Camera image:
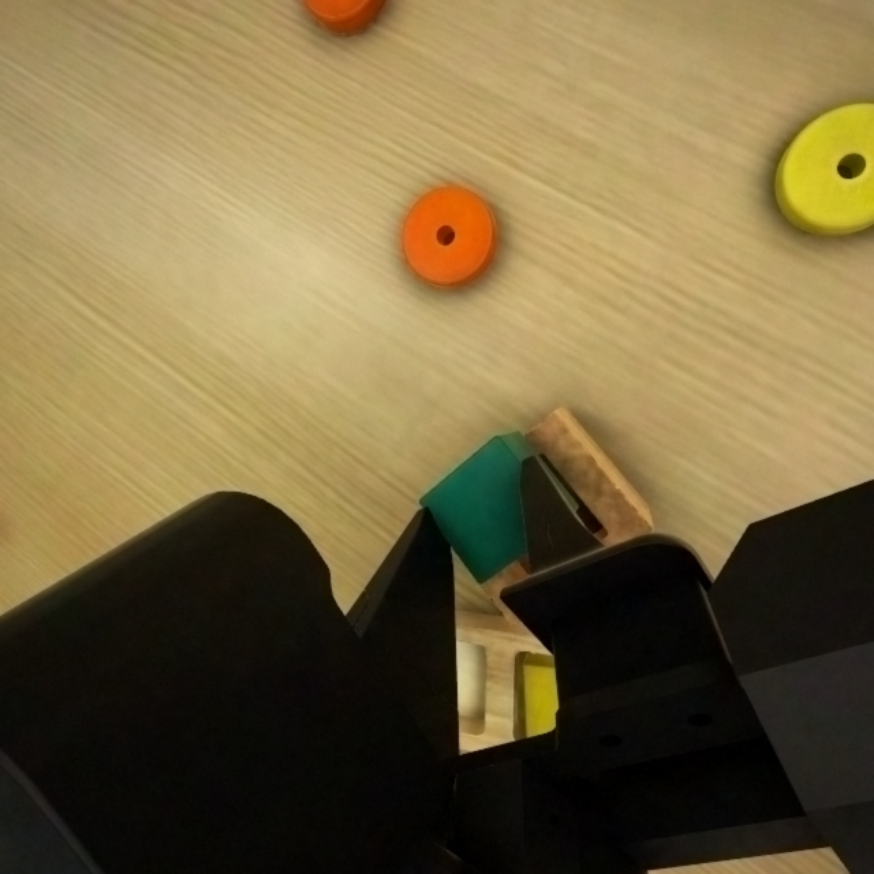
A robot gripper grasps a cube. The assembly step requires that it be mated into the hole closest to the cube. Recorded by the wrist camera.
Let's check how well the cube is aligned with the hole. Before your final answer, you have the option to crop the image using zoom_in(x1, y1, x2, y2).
zoom_in(370, 350, 710, 690)
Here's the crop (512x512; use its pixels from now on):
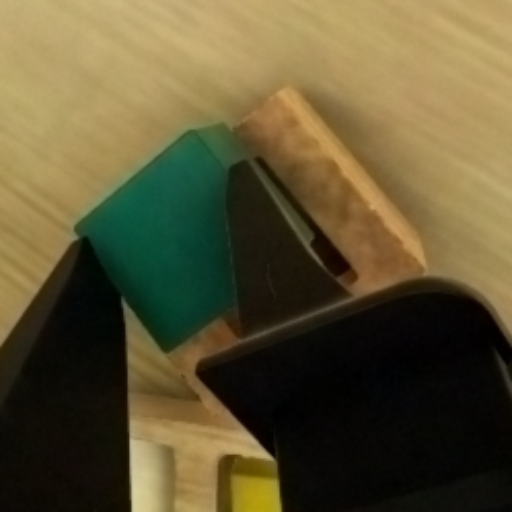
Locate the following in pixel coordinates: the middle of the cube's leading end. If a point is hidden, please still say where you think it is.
[210, 221]
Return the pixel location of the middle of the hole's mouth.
[245, 262]
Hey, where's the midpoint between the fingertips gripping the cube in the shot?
[167, 221]
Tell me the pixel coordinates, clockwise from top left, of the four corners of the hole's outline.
[139, 248], [259, 154], [360, 277], [232, 366]
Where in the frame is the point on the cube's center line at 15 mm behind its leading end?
[191, 234]
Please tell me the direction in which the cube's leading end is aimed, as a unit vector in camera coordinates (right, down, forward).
[0.39, -0.08, 0.92]
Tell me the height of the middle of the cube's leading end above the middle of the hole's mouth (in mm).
2.8 mm
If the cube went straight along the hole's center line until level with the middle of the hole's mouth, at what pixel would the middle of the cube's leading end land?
[213, 219]
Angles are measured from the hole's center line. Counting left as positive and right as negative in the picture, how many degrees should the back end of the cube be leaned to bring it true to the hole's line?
-5°
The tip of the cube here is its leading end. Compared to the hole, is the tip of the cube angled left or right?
Right.
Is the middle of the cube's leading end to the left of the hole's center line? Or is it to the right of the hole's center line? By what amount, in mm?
Left, 7.5 mm
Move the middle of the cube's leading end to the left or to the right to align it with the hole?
Right
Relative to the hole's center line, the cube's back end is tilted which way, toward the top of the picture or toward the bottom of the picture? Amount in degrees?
Up, 1°
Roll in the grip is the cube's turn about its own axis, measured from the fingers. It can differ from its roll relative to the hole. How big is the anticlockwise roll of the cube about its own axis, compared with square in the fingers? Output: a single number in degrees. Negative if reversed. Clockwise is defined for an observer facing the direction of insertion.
12
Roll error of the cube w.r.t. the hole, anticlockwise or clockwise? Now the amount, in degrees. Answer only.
0°
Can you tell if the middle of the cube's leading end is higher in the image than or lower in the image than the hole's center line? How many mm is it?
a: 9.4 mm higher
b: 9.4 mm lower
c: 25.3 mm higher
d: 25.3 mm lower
a
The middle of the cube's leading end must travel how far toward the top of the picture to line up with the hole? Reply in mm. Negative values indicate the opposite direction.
-9.4
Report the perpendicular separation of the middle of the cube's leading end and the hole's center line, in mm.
12.0 mm
